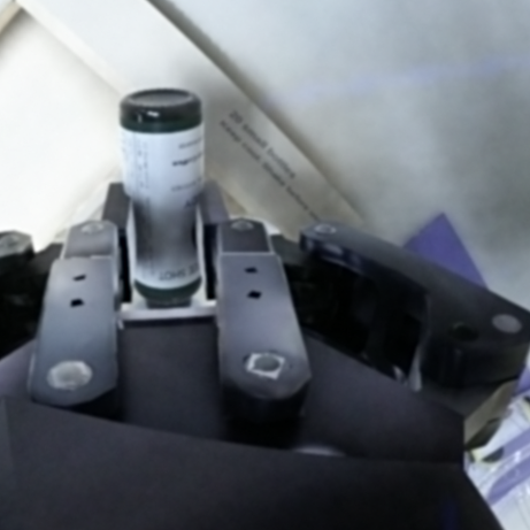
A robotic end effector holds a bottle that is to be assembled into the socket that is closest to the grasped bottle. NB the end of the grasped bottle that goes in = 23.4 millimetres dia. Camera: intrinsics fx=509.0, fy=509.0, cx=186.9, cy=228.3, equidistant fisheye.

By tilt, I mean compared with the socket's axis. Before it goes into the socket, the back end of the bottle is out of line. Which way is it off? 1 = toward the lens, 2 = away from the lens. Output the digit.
1
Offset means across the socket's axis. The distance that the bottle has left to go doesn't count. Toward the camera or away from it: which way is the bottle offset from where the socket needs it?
Toward
